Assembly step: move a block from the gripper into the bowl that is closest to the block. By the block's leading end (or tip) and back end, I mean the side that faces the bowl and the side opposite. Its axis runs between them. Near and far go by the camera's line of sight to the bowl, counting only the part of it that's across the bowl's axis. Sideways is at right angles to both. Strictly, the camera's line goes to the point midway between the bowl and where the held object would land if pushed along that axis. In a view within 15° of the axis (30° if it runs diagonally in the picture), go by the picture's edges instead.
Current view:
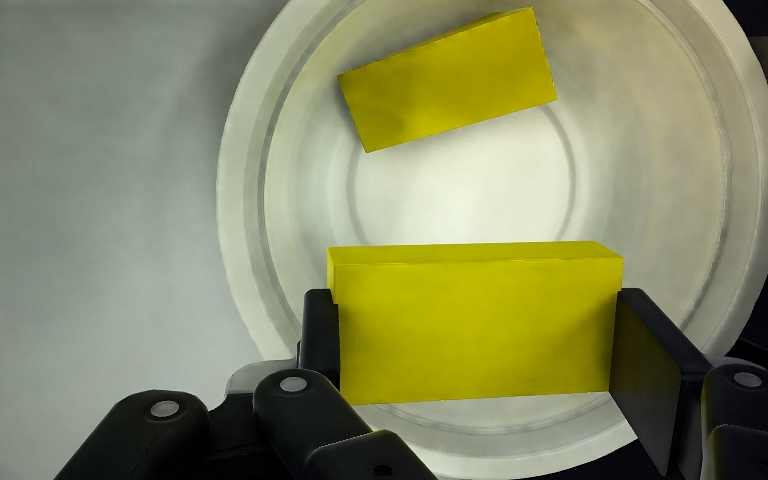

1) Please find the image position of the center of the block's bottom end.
x=462, y=308
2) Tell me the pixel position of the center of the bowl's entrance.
x=512, y=204
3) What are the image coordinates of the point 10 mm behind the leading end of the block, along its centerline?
x=474, y=323
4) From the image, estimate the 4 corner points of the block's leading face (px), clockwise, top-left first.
x=327, y=246, x=595, y=239, x=585, y=365, x=327, y=377
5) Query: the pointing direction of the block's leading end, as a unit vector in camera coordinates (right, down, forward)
[-0.15, -0.23, 0.96]
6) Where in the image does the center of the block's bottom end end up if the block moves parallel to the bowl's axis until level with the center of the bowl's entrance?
x=431, y=277
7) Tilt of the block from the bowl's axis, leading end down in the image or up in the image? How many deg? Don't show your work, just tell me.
up, 4°
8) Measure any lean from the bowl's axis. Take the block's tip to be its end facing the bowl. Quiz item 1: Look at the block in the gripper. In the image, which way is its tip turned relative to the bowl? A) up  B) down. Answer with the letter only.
A
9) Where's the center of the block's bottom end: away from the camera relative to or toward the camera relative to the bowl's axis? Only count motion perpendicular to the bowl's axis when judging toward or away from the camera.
toward
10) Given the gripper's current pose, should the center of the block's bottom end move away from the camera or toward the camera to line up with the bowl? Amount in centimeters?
away, 0.84 cm
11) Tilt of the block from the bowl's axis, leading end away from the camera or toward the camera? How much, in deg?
toward, 4°
